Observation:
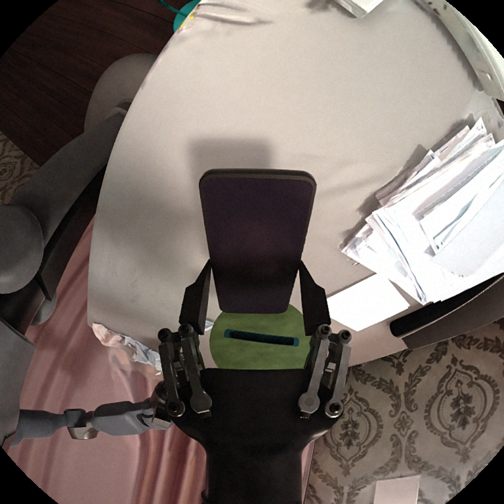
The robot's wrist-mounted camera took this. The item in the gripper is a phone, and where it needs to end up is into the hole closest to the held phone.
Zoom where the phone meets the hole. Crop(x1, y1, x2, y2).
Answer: crop(80, 130, 370, 420)
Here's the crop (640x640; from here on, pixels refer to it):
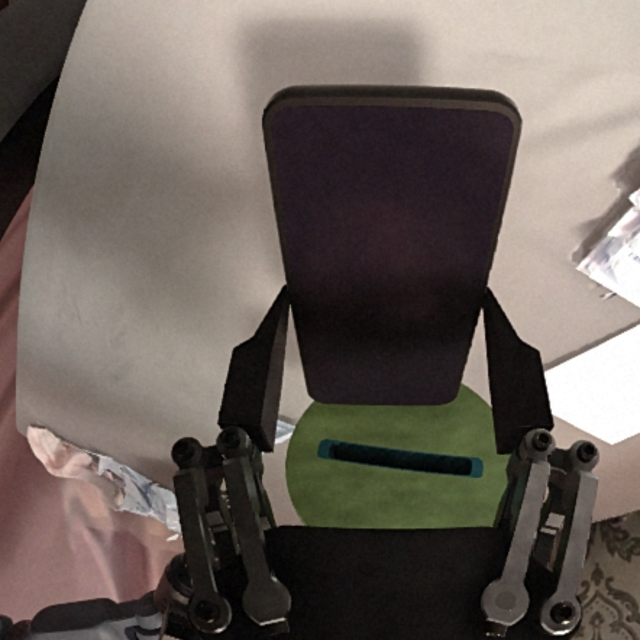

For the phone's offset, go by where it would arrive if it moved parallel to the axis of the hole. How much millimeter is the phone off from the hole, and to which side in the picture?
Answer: 9.0 mm to the left

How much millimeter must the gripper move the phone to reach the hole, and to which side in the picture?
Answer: 9.0 mm to the right

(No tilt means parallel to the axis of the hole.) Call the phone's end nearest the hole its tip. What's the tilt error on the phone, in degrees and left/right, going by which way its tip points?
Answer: 2° left

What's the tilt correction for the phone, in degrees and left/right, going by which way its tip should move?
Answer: 2° right

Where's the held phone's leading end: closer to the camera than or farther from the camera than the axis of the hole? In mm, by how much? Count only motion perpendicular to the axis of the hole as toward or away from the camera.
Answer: 22.2 mm farther

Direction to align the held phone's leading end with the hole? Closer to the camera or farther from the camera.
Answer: Closer

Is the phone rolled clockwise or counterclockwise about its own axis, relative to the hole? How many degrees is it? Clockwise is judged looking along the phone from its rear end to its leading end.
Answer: 9 degrees counterclockwise
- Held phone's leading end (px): (382, 399)
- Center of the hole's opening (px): (400, 459)
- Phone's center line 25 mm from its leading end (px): (383, 370)
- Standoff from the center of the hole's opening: 21.3 mm
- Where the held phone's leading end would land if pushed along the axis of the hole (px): (382, 420)
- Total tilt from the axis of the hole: 2 degrees
